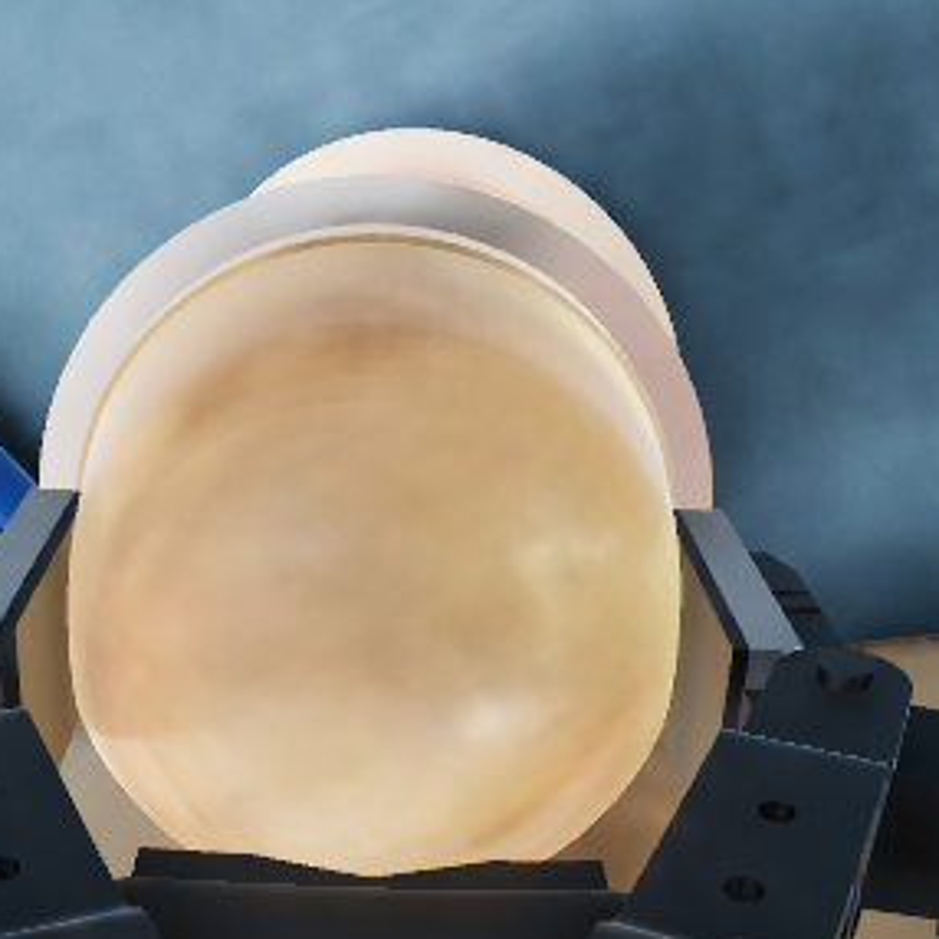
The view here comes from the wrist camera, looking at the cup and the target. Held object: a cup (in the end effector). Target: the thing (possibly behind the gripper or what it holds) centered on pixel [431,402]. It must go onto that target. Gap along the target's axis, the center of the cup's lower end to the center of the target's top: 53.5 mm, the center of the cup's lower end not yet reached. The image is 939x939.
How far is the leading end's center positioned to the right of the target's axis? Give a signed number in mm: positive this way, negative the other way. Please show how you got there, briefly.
Leading end at x=389, y=526, target at x=431, y=402
Gap along the axis ≈ 53.5 mm
Pushed straight on, it lands at x=494, y=410
Its miss has a component of 62.9 px to the right
Scale that way ≈ 5.86 px/mm
Offset = 62.9 / 5.86 = 10.7 mm
Answer: 10.7
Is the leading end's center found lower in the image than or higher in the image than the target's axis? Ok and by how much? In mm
Lower, 0.4 mm
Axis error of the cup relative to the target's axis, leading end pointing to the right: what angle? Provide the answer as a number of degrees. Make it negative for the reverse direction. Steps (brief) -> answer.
Leading end at x=389, y=526
50 mm back along its center line: x=392, y=722
If it were straight, that would be at x=226, y=704
The difference has a component of 157.7 px to the right
At about 9.72 px/mm, that's 157.7 / 9.72 = 16.2 mm
Its tail end leans asin(16.2 / 50) = 19° that way, so its leading end points to the left
Answer: -19
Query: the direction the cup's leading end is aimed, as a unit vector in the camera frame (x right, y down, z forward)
[-0.01, -0.26, 0.96]
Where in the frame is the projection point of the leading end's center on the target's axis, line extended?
x=312, y=514
